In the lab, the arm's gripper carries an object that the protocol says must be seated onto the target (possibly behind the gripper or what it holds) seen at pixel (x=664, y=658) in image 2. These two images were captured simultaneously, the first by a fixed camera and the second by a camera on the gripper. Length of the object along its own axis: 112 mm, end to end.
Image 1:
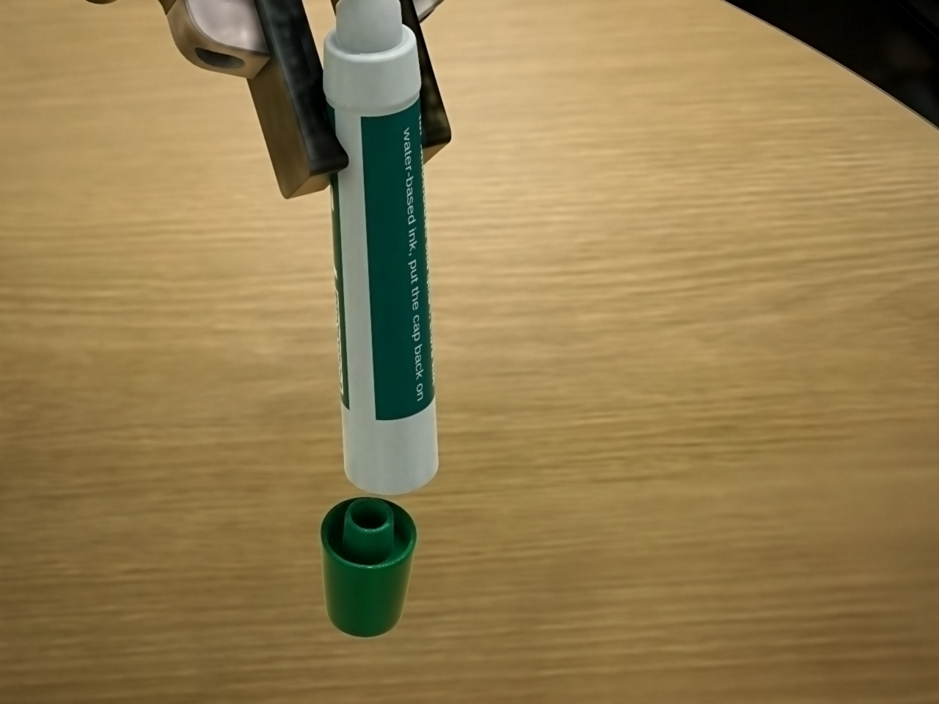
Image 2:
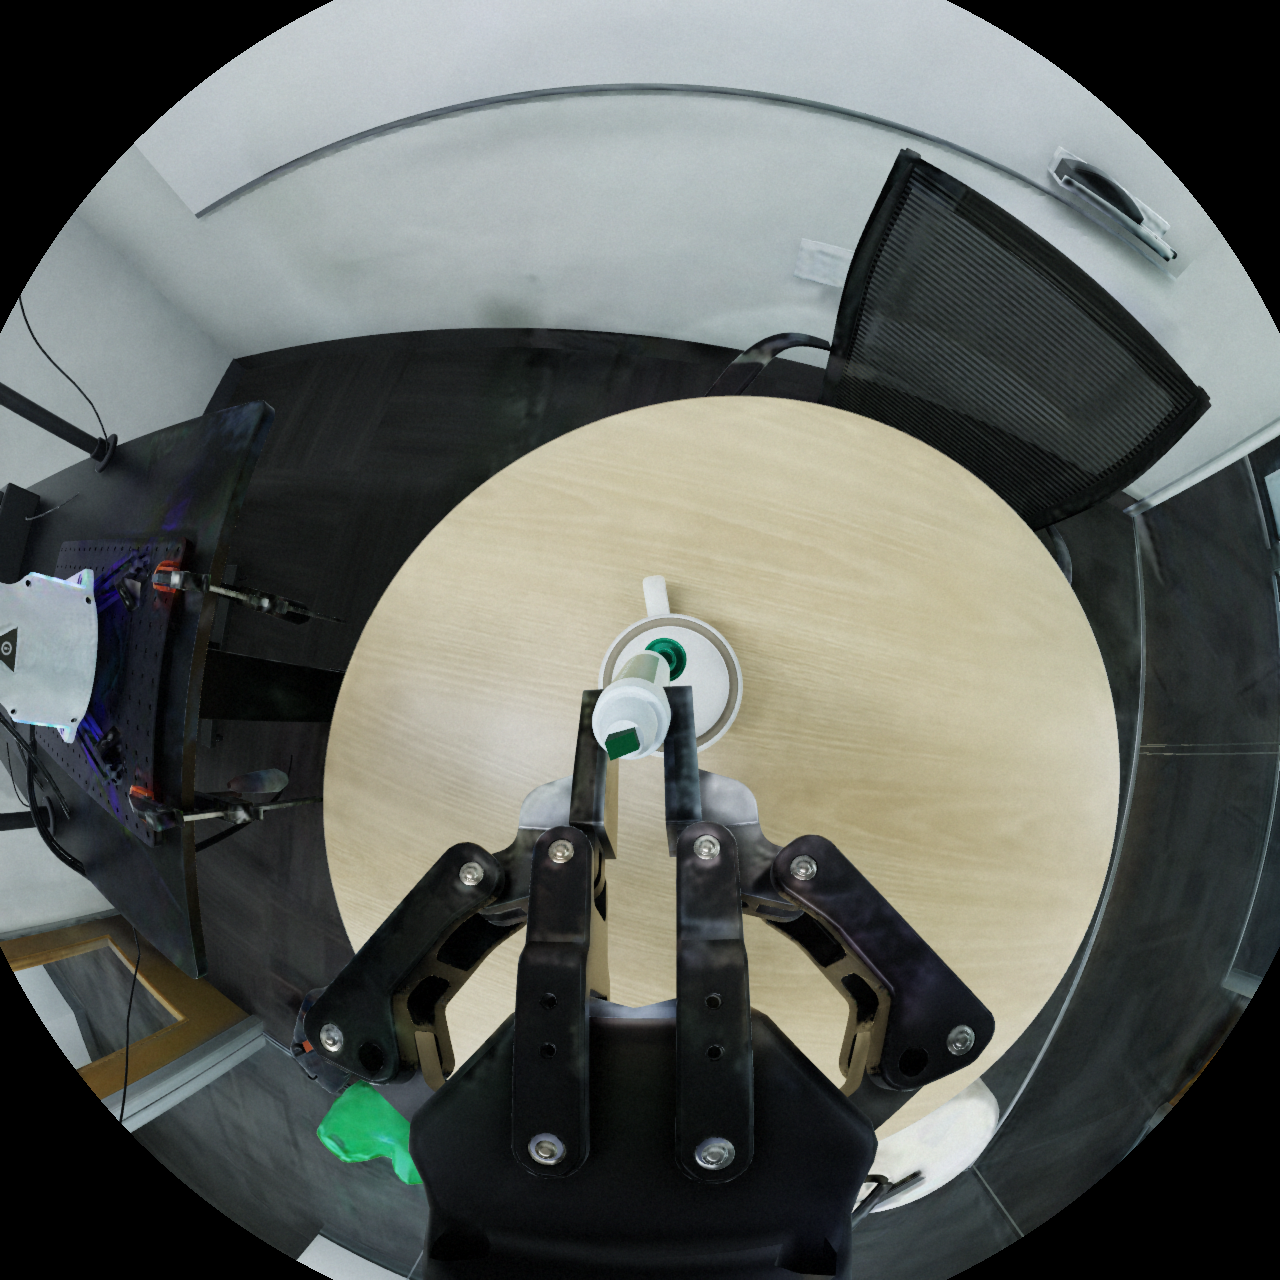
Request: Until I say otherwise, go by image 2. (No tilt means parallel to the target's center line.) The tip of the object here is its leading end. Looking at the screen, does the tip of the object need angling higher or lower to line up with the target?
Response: Lower

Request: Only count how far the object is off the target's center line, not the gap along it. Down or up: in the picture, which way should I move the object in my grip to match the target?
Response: up

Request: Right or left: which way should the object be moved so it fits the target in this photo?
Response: right
